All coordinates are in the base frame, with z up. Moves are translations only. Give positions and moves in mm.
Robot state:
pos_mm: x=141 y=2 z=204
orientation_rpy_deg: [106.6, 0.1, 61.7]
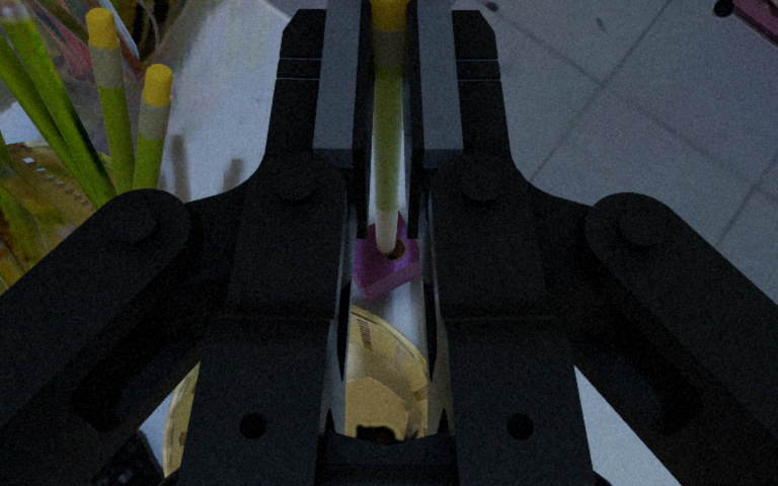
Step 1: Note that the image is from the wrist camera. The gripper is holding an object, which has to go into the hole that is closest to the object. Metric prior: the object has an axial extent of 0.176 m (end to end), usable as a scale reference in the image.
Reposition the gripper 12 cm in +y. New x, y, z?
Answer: x=141 y=122 z=204

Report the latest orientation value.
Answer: [106.6, 0.1, 61.7]
